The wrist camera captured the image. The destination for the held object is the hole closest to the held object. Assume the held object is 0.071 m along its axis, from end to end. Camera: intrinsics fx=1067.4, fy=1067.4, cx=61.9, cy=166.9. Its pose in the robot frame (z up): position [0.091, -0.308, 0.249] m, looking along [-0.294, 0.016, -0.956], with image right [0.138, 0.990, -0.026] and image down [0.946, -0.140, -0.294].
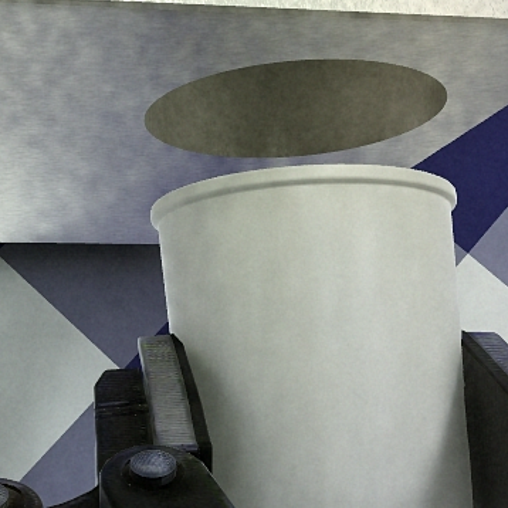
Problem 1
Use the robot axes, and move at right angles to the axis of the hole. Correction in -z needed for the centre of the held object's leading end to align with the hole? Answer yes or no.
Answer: yes
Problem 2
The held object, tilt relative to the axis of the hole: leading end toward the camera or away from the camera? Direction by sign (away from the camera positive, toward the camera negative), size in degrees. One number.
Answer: -0.7
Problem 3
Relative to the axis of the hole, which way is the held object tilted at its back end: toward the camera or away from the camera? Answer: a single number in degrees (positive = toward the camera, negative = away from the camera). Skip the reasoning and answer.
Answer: -0.7
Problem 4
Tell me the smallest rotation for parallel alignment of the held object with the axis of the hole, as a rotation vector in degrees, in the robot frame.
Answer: [0, -1, 0]
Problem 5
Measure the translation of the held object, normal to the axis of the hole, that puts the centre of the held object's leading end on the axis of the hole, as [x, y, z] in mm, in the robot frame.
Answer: [0.1, 1.1, -4.5]
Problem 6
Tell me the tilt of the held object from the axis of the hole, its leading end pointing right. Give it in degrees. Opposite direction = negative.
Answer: 0.1
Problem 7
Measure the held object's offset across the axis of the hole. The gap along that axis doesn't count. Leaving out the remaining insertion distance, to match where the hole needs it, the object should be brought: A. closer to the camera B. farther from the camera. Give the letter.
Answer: B
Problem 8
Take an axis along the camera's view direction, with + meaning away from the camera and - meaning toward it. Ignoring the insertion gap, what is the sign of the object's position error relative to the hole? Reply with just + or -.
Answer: -
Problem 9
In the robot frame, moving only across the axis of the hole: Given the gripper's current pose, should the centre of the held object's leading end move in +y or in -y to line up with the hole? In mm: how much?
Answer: +y, 1.1 mm
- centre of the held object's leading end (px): [299, 203]
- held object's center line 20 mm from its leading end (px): [310, 333]
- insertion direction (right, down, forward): [-0.02, -0.96, 0.29]
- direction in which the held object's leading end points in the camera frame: [-0.02, -0.96, 0.28]
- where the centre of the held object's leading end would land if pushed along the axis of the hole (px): [290, 105]
